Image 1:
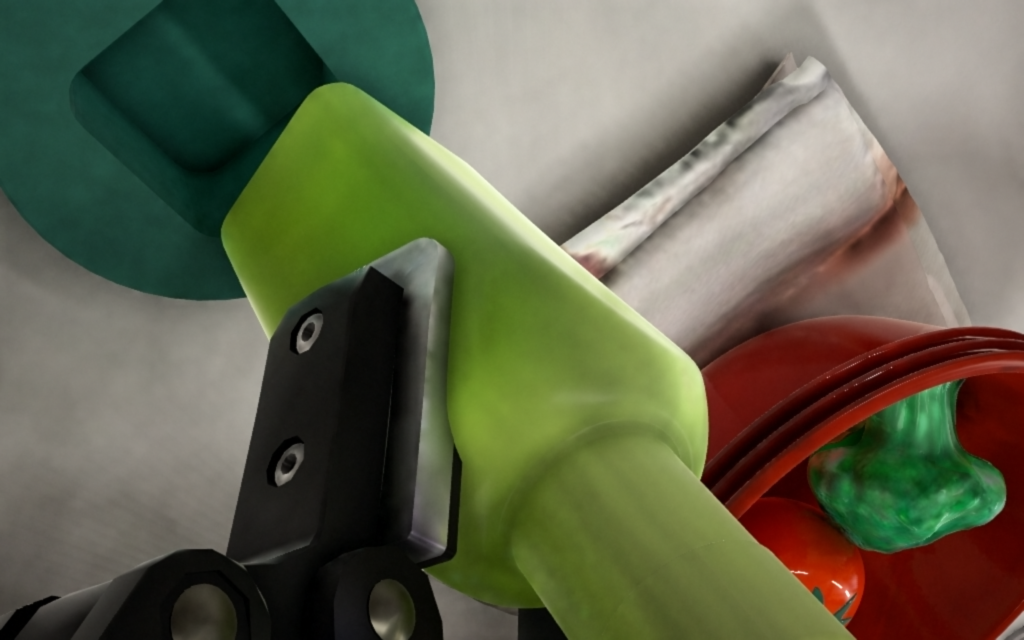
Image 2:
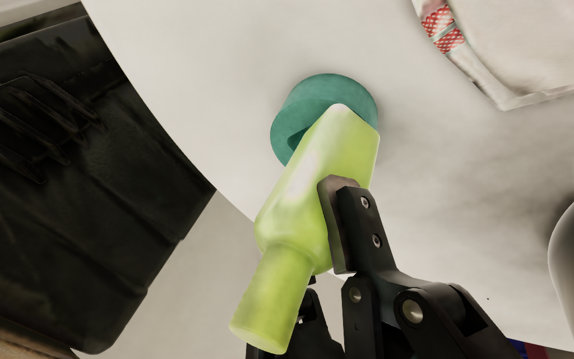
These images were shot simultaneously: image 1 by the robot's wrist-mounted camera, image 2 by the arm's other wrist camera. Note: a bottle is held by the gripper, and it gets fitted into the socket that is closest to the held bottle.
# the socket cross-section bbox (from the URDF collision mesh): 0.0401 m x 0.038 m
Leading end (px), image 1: (355, 210)
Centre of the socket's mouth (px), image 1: (224, 111)
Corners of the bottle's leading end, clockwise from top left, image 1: (324, 64), (492, 179), (381, 333), (203, 244)
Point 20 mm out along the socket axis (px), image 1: (243, 157)
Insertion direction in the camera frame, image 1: [-0.37, -0.52, 0.76]
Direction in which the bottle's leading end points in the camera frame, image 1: [-0.41, -0.47, 0.78]
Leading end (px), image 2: (340, 137)
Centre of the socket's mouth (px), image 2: (319, 147)
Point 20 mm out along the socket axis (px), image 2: (313, 165)
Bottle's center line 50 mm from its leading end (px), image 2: (319, 193)
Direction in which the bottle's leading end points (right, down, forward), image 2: [0.35, -0.66, 0.66]
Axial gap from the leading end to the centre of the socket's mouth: 12.1 mm
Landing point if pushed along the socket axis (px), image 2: (342, 126)
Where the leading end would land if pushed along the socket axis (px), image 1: (339, 182)

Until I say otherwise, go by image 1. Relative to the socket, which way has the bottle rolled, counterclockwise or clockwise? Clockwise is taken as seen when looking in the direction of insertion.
Counterclockwise

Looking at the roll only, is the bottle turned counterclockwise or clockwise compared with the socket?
Counterclockwise

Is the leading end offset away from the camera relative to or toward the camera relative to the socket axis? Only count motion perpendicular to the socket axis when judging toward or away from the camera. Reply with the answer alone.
Away

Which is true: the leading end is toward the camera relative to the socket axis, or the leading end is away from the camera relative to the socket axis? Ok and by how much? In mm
Away, 21.8 mm

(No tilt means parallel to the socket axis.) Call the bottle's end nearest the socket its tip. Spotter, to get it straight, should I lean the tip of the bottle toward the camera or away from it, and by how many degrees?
Toward the camera, 2°

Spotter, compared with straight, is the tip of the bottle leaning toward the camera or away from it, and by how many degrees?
Away from the camera, 2°

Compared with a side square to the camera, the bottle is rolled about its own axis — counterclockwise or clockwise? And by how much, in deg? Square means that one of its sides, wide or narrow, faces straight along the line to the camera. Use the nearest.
Counterclockwise, 20°

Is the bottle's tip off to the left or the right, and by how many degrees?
The left, 3°

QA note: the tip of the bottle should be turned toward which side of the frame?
Right

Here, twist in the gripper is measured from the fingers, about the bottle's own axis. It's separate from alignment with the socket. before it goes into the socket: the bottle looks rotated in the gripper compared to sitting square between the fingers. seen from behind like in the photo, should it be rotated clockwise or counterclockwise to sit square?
clockwise

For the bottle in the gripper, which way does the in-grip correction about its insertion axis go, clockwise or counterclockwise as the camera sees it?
clockwise

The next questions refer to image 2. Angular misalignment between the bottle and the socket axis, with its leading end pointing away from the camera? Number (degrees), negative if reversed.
2

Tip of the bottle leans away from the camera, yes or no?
Yes

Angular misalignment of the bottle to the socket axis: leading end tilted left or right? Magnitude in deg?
Right, 4°

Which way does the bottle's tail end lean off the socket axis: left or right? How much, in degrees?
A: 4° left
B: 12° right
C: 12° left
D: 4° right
A
